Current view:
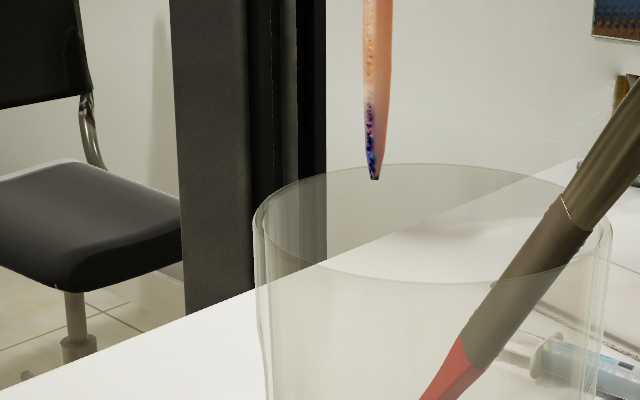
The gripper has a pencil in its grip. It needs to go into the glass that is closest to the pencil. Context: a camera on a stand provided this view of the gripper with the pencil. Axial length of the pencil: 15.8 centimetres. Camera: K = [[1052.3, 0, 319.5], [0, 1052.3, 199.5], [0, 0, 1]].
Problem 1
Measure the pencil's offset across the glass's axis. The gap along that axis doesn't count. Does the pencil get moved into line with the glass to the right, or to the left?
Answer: right
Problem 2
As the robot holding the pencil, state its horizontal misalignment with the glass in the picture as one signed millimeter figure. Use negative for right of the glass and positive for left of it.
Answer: +13.8 mm
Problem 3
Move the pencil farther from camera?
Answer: No
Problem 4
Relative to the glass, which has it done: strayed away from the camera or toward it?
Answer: away
